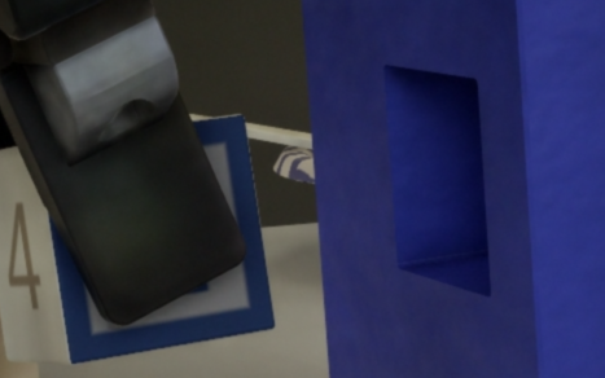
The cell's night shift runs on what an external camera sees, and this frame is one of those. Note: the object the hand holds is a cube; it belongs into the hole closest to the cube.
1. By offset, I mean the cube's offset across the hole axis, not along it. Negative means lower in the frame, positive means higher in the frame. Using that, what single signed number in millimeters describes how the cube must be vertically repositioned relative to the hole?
+3 mm

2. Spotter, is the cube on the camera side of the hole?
No

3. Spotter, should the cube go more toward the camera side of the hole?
Yes

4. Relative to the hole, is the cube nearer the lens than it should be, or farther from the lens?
Farther

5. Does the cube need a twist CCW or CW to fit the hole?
It needs a 9° twist CW.
